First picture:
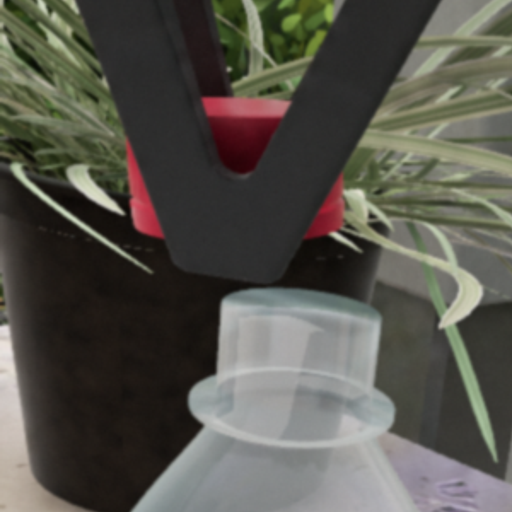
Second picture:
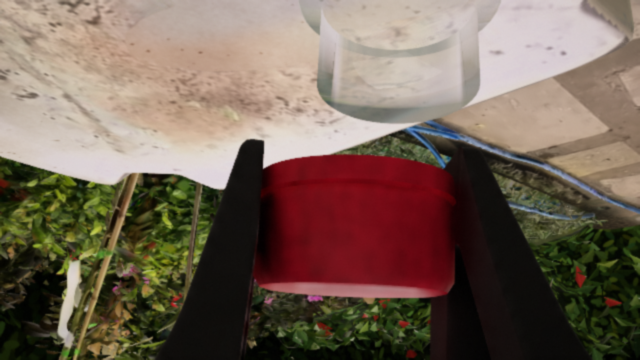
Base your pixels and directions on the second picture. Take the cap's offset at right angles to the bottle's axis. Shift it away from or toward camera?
Toward
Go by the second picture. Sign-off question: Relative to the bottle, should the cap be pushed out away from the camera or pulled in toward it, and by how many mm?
In toward the camera, 10.0 mm
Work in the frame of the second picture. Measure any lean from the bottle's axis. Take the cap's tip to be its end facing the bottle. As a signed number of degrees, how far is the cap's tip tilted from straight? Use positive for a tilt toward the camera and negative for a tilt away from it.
+7°
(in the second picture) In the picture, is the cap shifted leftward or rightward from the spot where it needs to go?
It's shifted leftward.
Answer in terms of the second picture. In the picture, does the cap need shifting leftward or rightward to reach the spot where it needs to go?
It needs shifting rightward.
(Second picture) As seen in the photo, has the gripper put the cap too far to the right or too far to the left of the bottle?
It has put it too far to the left.
